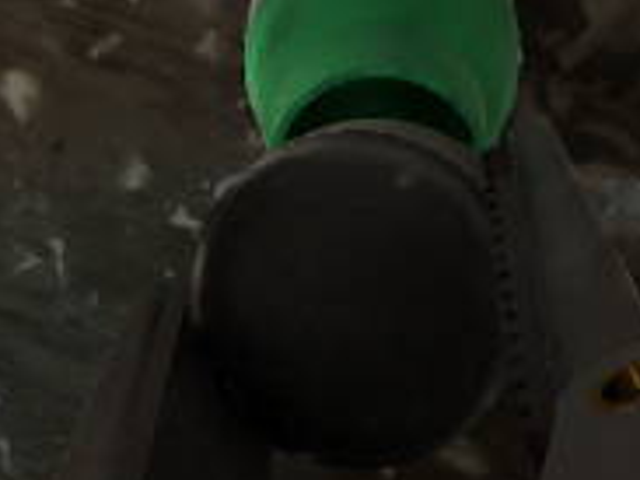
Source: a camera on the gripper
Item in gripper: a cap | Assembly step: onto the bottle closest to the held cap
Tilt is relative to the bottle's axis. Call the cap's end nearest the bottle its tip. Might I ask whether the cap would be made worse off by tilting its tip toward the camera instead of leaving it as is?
No

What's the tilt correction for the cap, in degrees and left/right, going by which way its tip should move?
9° left
